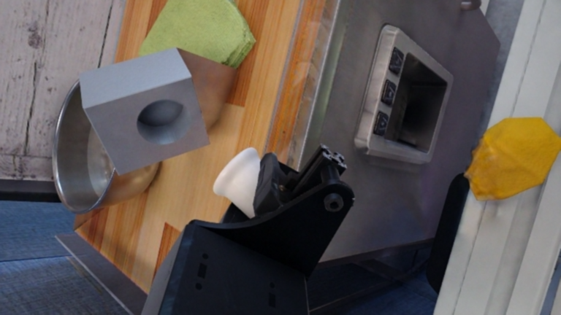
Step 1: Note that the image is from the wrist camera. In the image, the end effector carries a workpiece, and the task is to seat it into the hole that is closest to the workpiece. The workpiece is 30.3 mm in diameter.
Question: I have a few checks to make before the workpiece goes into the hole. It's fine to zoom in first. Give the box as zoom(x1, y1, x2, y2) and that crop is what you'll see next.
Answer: zoom(130, 60, 330, 260)
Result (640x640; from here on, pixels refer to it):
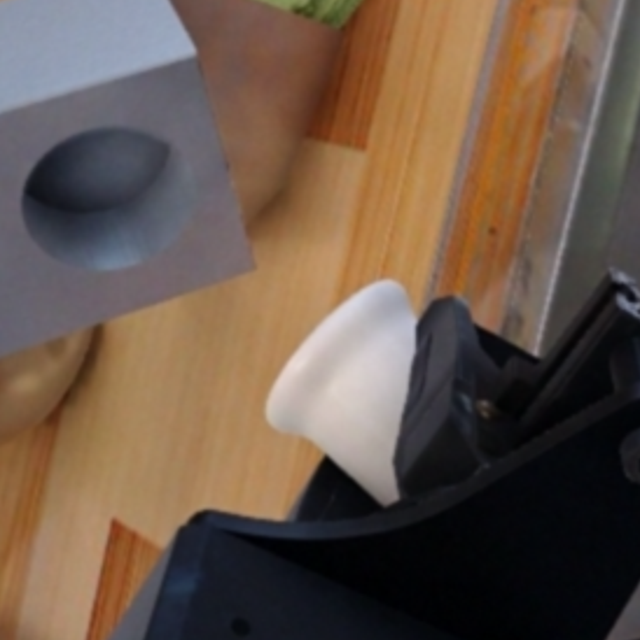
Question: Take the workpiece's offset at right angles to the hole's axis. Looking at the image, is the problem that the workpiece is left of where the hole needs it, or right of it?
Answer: It's right of it.
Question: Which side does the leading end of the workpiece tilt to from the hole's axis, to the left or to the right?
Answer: Left
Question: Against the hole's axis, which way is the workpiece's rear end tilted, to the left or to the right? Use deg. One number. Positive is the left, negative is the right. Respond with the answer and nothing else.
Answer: -22.2
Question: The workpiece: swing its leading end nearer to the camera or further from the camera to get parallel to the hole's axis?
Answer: Further
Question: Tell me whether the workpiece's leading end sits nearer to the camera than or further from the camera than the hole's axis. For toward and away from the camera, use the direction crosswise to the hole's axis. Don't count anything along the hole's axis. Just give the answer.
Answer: Further
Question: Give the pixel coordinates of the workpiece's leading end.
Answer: (330, 349)
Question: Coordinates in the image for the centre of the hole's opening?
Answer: (111, 200)
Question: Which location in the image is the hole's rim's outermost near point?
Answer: (77, 133)
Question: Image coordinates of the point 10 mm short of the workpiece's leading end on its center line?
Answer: (375, 389)
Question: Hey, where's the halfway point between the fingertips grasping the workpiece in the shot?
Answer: (435, 426)
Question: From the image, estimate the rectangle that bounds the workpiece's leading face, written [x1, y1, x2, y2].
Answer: [261, 276, 394, 421]
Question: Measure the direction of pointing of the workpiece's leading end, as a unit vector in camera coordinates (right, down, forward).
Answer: [-0.75, -0.64, 0.20]
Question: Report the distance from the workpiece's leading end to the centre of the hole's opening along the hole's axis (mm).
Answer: 53.2 mm
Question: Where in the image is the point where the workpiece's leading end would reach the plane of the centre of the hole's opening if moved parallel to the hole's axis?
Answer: (239, 175)
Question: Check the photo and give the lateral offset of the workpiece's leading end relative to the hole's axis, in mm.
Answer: 24.0 mm
